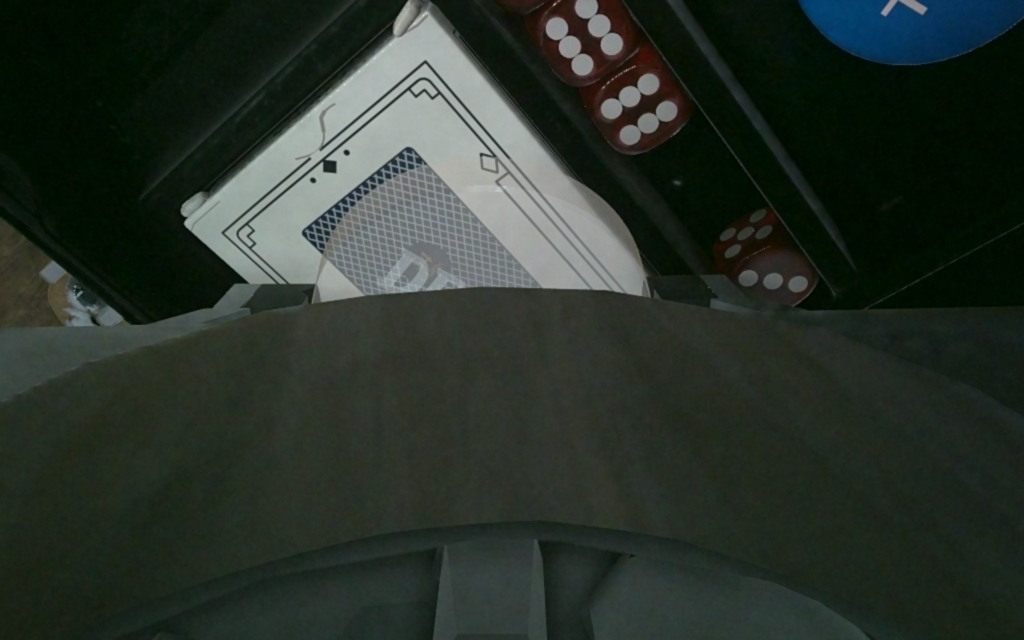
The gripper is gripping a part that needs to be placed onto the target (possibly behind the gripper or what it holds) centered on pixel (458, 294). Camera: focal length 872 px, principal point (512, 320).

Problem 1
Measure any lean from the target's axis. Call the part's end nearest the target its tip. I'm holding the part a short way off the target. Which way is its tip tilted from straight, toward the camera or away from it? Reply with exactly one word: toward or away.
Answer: toward
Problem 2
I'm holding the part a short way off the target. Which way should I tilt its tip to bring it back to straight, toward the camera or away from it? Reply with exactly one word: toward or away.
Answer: away
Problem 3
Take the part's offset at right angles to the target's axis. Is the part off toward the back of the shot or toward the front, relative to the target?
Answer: Toward the front
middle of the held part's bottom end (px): (482, 299)
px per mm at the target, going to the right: 5.2
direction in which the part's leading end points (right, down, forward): [-0.04, -0.64, 0.77]
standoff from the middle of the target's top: 5.9 mm
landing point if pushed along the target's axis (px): (484, 282)
